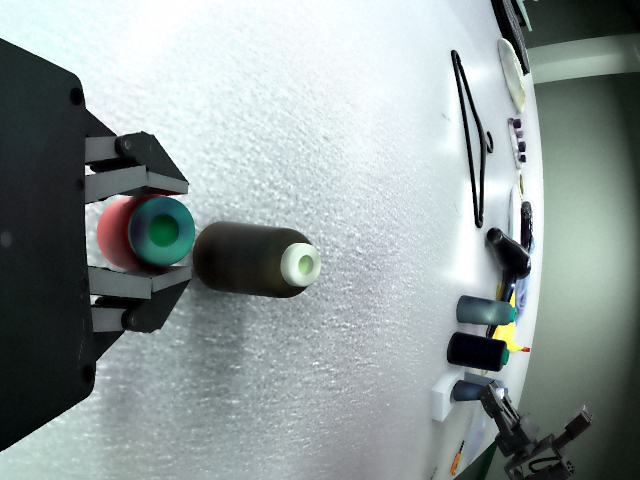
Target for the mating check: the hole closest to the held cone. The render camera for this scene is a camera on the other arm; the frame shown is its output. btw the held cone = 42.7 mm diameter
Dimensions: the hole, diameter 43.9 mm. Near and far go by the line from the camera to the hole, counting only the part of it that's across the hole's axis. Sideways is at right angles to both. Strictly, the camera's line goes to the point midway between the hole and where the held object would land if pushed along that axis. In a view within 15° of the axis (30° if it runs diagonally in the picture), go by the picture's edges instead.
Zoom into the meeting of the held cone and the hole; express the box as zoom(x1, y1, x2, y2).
zoom(430, 340, 530, 440)
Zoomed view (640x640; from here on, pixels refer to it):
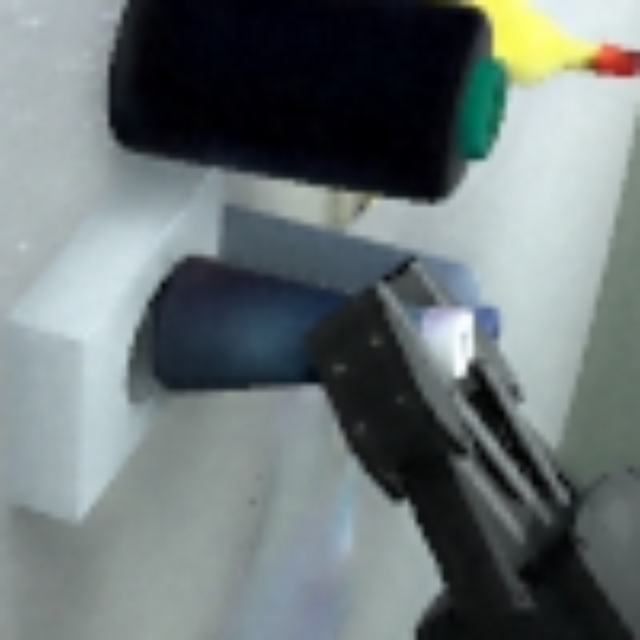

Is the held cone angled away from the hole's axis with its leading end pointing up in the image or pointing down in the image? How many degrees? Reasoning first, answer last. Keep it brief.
Leading end at [176, 323]
50 mm back along its center line: [332, 336]
If it were straight, that would be at [329, 361]
The difference has a component of 24.4 px up in the image
At about 3.48 px/mm, that's 24.4 / 3.48 = 7.0 mm
Its rear end leans asin(7.0 / 50) = 8° that way, so its leading end points down in the image
Answer: 8° down

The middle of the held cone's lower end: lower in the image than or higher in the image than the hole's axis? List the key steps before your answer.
Leading end at [176, 323], hole at [157, 338]
Gap along the axis ≈ 7.1 mm
Pushed straight in, it lands at [155, 317]
Its miss has a component of 19.5 px up in the image
Scale that way ≈ 3.31 px/mm
Offset = 19.5 / 3.31 = 5.9 mm
Answer: higher
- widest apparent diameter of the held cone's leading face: 139 px
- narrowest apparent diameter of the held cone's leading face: 51 px
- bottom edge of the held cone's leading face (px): [163, 391]
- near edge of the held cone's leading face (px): [151, 316]
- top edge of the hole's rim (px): [180, 269]
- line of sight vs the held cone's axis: 68°
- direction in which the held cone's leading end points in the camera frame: [-0.67, 0.15, 0.72]
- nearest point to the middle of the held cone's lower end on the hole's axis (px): [178, 343]
